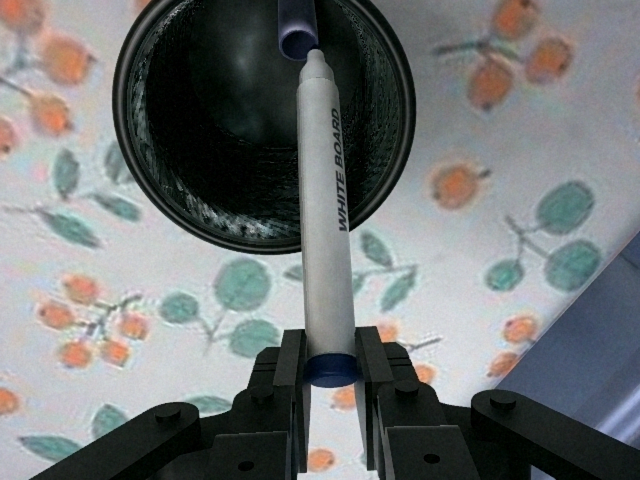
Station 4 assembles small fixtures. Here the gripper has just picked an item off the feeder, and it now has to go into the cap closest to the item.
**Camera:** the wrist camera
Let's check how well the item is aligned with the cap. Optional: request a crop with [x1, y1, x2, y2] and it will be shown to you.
[260, 0, 390, 130]
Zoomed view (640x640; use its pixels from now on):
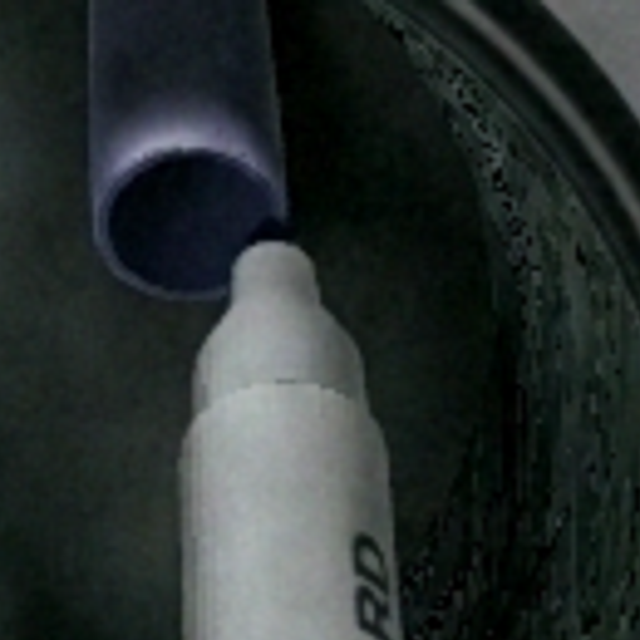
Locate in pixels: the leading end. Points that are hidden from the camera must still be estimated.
(270, 223)
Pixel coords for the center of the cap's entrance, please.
(191, 226)
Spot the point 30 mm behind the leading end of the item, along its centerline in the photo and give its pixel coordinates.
(285, 498)
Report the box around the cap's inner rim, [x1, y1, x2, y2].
[107, 157, 274, 291]
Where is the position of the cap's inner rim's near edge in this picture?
(184, 156)
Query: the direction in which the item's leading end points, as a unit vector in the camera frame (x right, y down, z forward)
[-0.04, -0.86, 0.51]
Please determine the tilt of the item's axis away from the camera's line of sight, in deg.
39 degrees
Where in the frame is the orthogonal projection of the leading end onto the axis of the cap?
(193, 258)
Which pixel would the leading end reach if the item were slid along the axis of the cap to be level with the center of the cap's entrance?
(267, 191)
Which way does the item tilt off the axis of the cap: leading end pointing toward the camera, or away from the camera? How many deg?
Away, 1 degree
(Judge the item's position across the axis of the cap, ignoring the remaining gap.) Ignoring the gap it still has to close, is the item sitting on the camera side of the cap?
Yes
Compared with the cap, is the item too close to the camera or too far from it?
Too close
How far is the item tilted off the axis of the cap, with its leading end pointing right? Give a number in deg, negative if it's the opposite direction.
1
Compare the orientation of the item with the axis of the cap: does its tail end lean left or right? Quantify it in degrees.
Left, 1 degree
